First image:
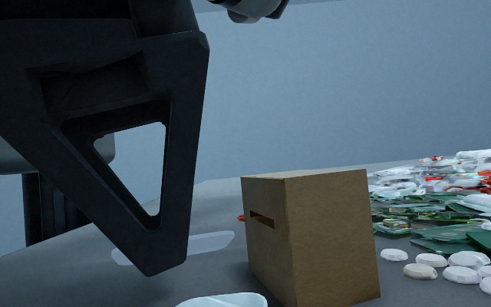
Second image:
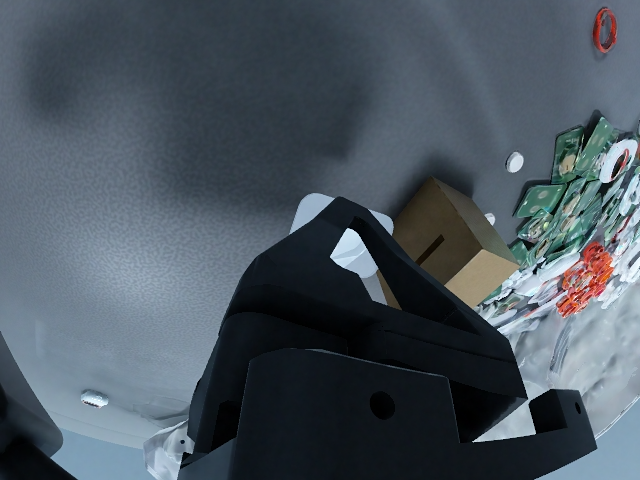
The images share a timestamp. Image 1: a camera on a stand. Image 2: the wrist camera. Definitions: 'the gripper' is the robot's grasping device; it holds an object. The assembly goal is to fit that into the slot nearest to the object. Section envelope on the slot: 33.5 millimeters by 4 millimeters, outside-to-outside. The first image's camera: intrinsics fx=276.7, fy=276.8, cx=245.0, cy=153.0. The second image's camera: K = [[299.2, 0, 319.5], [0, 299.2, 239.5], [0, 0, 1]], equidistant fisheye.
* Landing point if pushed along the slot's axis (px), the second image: (410, 257)
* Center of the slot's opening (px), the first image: (260, 218)
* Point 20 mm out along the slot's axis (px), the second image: (389, 251)
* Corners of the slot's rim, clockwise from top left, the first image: (249, 210), (273, 220), (274, 229), (250, 217)
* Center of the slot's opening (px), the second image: (420, 260)
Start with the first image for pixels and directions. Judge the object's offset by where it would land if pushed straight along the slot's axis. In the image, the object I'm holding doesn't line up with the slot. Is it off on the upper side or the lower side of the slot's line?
lower
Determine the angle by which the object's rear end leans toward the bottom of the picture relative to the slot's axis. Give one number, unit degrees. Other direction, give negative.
-1
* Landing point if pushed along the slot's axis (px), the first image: (265, 233)
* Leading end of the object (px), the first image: (230, 240)
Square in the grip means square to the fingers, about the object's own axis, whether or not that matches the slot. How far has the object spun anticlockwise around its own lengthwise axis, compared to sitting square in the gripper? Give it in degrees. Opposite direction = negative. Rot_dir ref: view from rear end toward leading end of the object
27
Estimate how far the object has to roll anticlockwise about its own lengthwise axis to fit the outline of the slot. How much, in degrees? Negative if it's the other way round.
-26
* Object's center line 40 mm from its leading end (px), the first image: (133, 255)
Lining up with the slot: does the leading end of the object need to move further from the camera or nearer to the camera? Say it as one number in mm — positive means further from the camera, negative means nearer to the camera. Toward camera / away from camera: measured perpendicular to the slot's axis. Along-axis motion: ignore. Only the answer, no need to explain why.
3.1
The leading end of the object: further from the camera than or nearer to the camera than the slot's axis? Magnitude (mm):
Nearer, 3.1 mm
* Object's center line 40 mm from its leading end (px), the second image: (308, 230)
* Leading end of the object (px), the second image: (384, 249)
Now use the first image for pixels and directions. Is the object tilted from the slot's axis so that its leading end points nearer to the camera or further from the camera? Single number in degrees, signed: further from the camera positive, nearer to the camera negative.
1
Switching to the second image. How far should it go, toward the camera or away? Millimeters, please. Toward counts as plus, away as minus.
+7.8 mm
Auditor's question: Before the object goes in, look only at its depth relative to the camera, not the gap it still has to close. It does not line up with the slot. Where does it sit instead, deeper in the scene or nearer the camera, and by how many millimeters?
Deeper in the scene, 7.8 mm
